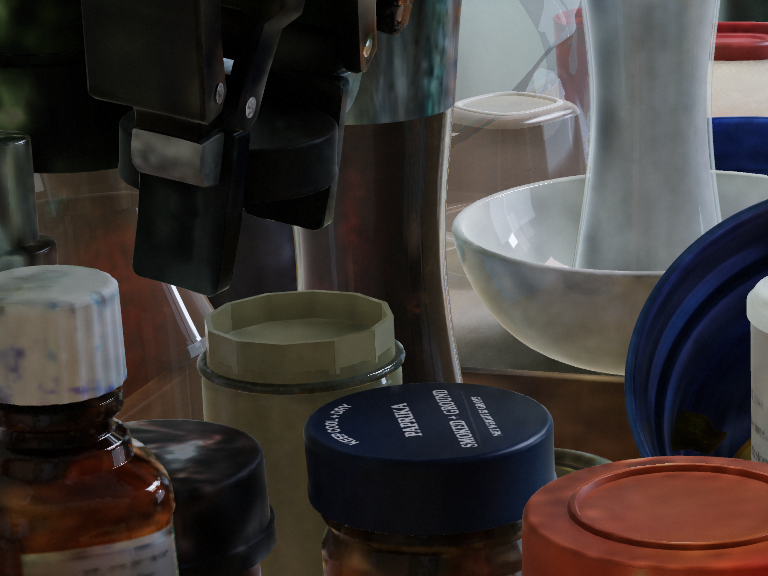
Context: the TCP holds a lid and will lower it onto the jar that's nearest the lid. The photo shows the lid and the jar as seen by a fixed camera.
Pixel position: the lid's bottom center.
(227, 173)

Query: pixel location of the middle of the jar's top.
(298, 316)

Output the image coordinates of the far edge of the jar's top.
(296, 290)

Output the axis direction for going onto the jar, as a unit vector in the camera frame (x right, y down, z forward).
[0.04, 0.96, 0.27]

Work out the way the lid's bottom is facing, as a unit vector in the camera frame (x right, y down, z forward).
[-0.03, 0.95, 0.31]

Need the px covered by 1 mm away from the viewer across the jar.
1.2

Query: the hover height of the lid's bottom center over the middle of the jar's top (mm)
34.3 mm

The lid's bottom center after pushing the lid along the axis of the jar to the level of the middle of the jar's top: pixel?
(236, 317)

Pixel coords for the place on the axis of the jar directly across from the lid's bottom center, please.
(291, 171)

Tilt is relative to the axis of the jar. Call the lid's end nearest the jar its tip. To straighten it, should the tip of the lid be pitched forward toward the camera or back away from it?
The tip should be pitched forward toward the camera.

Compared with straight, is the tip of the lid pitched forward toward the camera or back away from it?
The tip is pitched back away from the camera.

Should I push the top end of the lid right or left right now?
Left

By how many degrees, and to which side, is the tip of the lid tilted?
4° to the left

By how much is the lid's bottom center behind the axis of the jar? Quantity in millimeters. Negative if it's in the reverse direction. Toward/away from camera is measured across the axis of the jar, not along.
1.8

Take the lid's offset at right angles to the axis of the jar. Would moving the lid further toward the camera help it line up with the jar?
Yes
